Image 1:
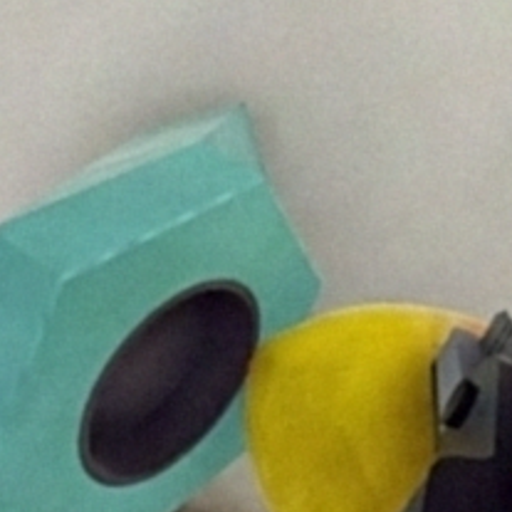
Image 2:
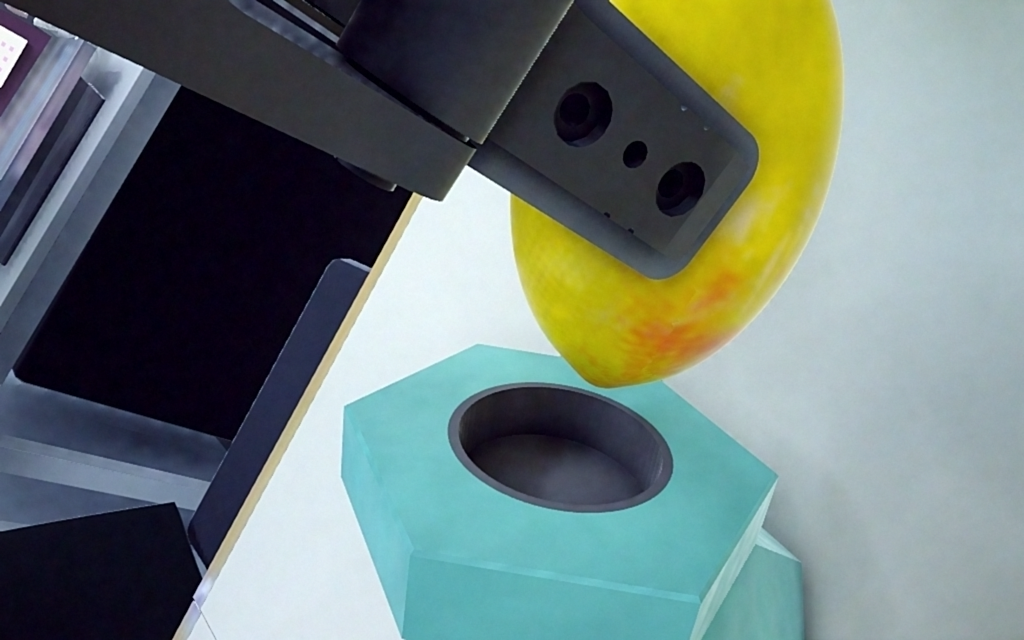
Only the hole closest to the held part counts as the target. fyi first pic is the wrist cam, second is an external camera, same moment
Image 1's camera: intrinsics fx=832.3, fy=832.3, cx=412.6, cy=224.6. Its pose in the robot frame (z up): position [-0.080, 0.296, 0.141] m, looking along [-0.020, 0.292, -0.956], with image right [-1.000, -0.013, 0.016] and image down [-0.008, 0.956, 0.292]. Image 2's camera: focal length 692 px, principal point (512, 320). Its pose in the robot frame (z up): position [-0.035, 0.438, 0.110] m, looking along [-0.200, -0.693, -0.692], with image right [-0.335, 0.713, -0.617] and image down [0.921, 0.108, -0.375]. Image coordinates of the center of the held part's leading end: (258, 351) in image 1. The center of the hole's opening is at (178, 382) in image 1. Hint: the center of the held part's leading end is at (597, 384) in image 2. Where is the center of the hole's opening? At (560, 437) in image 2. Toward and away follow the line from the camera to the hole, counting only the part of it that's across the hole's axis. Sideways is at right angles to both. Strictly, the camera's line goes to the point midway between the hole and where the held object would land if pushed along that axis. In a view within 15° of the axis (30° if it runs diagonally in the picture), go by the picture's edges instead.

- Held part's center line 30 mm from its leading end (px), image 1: (395, 443)
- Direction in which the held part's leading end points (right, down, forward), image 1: [-0.82, -0.46, 0.33]
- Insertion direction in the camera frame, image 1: [-0.81, -0.42, 0.41]
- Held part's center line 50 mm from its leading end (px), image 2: (684, 116)
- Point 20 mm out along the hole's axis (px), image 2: (579, 334)
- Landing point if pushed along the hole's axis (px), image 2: (592, 407)
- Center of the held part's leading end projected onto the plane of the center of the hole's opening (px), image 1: (238, 338)
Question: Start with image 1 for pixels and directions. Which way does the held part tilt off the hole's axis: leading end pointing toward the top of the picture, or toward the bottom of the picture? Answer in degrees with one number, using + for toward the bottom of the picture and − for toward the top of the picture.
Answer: -0.4
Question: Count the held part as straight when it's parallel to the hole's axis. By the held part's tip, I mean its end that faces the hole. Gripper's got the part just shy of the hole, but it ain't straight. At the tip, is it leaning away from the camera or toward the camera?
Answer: Toward
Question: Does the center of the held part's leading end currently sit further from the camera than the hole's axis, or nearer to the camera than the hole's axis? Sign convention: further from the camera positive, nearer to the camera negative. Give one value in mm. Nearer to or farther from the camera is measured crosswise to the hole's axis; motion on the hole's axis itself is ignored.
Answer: 7.3
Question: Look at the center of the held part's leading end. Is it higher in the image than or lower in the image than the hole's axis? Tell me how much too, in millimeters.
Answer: Higher, 11.9 mm
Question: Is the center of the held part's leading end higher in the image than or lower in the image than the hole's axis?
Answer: Higher
